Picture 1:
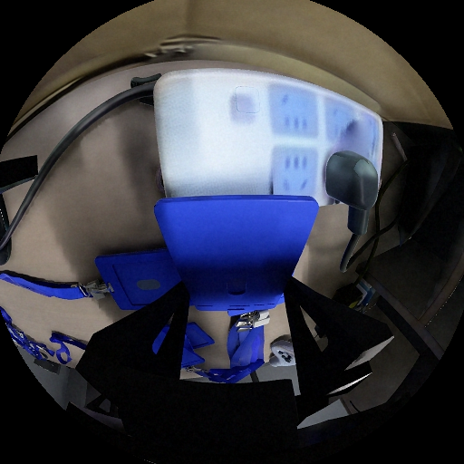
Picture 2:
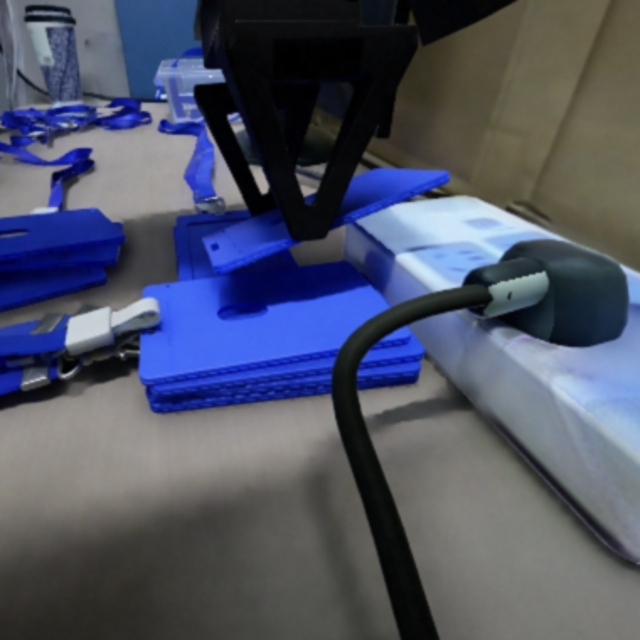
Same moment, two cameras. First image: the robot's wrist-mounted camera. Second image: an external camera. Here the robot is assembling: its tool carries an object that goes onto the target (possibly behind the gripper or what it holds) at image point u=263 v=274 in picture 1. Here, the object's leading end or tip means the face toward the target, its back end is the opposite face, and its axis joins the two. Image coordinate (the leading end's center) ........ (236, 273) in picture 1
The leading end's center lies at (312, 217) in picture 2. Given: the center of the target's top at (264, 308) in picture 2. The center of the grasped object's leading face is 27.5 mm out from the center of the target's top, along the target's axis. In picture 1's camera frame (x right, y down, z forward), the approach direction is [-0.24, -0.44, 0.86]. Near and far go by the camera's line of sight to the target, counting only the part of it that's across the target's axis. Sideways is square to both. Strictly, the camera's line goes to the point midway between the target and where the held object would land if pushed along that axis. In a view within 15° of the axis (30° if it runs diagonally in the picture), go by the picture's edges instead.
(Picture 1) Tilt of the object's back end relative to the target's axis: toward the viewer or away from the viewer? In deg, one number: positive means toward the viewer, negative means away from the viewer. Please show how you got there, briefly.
Leading end at (236, 273)
10 mm back along its center line: (237, 287)
If it were straight, that would be at (241, 284)
The difference has a component of 1.8 px away from the viewer
At about 1.16 px/mm, that's 1.8 / 1.16 = 1.6 mm
Its back end leans asin(1.6 / 10) = 9° that way, so its leading end points toward the viewer
Final answer: -9
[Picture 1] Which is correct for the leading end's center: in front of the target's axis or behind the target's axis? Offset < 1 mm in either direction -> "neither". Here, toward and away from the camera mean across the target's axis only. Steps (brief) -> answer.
Picture 1: leading end at (236, 273), target at (263, 274)
Picture 2: leading end at (312, 217), target at (264, 308)
Let g be the gap along the axis, d the offset away from picture 1's camera, and s the offset to the right in picture 1
s ≈ -17.4 mm
In picture 1 it looks -9.0 mm out along the axis: 0.74 g + 0.67 d + 0.05 s = -9.0
In picture 2 it looks 44.7 mm out along the axis: 0.83 g - 0.32 d - 0.46 s = 44.7
Solving: g = 27.7 mm, d = -42.8 mm
Final answer: in front
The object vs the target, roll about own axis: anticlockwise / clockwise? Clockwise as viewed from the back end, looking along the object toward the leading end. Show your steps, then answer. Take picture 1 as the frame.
Across its leading end, its midline runs from (181, 273) to (290, 270)
Matched to the target, that would run from (181, 272) to (289, 271)
So it's rolled about 2° anticlockwise
Final answer: anticlockwise
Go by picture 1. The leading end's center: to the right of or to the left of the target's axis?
left
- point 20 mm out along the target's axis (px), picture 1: (272, 289)
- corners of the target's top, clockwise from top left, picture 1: (223, 222), (306, 213), (285, 302), (228, 317)
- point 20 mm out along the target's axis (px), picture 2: (263, 269)
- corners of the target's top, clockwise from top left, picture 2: (141, 285), (349, 259), (417, 335), (137, 381)
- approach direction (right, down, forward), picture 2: [0.03, 0.86, 0.51]
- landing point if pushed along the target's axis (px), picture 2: (310, 265)
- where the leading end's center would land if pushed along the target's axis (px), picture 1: (226, 249)
